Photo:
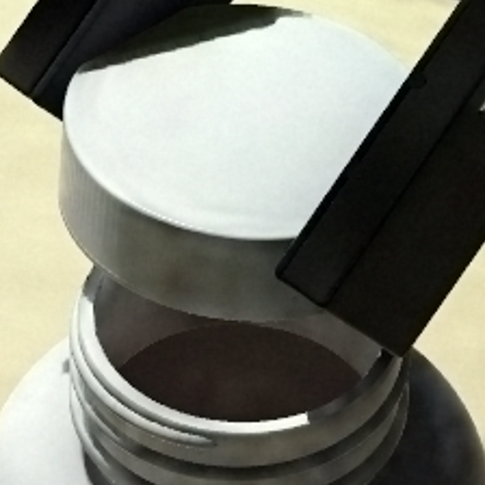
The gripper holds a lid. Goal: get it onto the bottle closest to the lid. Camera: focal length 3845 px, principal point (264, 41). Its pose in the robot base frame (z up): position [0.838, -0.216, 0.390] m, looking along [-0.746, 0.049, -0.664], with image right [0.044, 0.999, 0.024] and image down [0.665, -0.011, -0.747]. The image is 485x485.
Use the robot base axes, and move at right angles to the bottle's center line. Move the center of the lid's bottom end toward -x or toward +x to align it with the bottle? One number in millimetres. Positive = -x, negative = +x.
-12.6
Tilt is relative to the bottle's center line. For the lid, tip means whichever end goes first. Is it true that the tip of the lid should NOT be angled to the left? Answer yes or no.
yes
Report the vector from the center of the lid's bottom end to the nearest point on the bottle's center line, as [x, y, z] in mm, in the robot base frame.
[12.6, -0.7, 0.0]
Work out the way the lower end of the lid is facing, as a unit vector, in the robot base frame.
[0.06, -0.05, -1.00]
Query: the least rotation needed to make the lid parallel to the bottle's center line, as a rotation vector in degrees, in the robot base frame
[3, 4, 0]
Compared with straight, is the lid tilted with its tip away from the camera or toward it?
It's tilted with its tip toward the camera.
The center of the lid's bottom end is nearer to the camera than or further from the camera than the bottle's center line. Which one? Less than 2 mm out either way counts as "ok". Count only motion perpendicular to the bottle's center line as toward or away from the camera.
Further
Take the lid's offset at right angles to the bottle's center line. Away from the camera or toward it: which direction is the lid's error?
Away from the camera.
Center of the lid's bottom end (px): (243, 198)
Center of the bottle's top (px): (241, 313)
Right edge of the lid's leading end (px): (428, 209)
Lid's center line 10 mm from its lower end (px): (250, 126)
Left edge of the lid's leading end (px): (57, 186)
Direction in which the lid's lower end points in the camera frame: [-0.07, 0.79, 0.61]
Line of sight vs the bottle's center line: 44°
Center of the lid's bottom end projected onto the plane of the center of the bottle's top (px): (242, 230)
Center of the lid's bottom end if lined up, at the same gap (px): (242, 281)
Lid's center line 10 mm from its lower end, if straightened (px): (245, 129)
